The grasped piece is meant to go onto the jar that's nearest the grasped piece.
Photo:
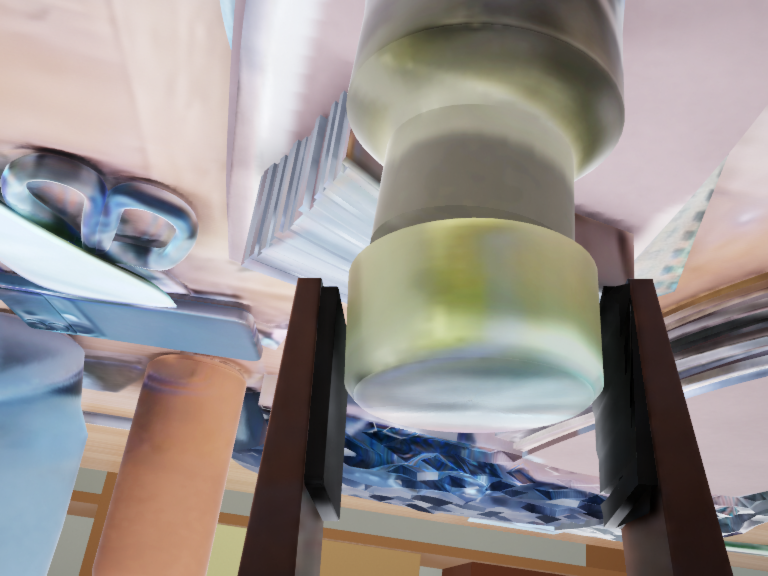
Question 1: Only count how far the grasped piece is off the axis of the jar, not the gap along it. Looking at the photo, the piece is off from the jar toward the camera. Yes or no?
No
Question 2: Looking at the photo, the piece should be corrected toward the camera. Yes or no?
Yes
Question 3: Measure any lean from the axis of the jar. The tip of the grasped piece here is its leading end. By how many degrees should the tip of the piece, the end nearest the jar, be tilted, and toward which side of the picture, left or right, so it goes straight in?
5.2° to the right
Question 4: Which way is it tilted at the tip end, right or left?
left
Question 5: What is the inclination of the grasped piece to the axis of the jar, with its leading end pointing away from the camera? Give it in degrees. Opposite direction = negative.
0.8
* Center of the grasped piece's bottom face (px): (471, 284)
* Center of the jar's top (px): (470, 258)
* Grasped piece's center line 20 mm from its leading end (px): (473, 384)
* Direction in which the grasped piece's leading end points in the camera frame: [0.03, -0.90, 0.44]
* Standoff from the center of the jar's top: 4.1 mm
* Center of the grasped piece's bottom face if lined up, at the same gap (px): (468, 278)
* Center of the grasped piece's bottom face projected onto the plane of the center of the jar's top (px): (472, 265)
